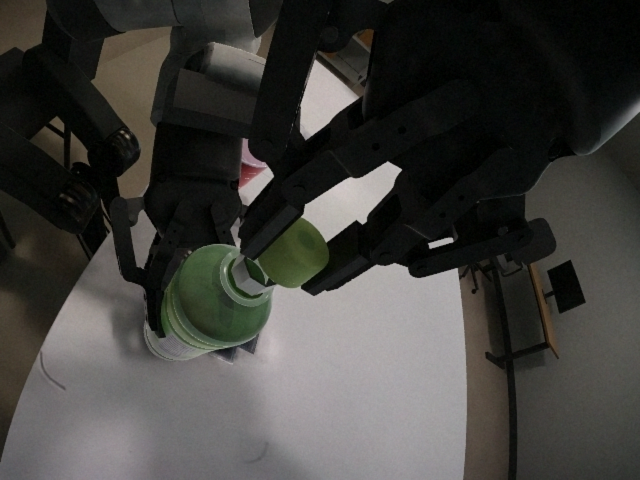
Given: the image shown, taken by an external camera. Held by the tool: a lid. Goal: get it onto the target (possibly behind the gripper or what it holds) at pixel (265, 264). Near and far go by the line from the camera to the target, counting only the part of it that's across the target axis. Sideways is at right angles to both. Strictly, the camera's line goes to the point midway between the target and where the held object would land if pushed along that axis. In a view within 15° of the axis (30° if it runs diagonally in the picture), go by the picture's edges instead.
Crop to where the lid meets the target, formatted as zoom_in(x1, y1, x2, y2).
zoom_in(210, 210, 320, 320)
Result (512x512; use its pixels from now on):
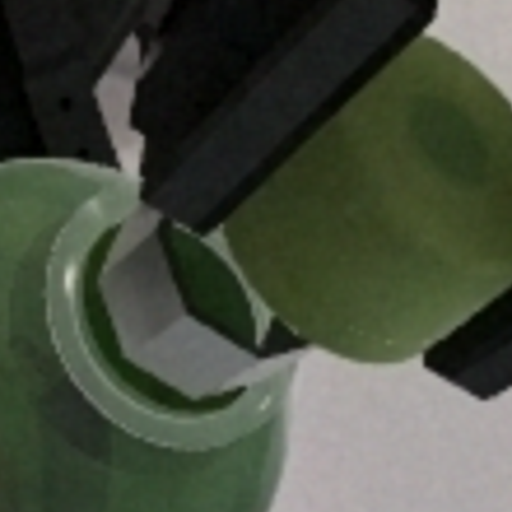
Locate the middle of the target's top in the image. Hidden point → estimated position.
[258, 251]
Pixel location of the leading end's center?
[336, 236]
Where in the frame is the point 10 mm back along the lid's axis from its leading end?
[397, 184]
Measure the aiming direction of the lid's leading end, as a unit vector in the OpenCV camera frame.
[-0.66, 0.54, 0.52]
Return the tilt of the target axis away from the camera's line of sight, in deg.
38°
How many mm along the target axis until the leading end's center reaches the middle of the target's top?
9.1 mm
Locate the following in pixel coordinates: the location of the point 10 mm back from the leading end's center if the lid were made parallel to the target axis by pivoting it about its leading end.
[393, 197]
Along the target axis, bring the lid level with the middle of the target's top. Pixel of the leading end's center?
[290, 268]
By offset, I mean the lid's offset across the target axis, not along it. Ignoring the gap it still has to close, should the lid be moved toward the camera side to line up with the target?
Yes
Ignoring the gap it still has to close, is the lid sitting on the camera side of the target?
No
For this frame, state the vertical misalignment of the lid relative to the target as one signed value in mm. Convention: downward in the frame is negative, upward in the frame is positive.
-3.3 mm
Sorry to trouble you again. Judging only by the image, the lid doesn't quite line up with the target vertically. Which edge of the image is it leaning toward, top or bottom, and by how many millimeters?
Bottom, 3.3 mm
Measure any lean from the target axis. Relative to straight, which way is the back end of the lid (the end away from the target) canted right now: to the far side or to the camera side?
Far side
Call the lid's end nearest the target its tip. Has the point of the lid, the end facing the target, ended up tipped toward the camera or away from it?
Toward the camera
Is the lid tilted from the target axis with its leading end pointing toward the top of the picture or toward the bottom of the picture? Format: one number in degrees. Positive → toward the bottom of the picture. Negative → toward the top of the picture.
4
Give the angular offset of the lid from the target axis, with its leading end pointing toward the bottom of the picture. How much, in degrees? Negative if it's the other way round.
4
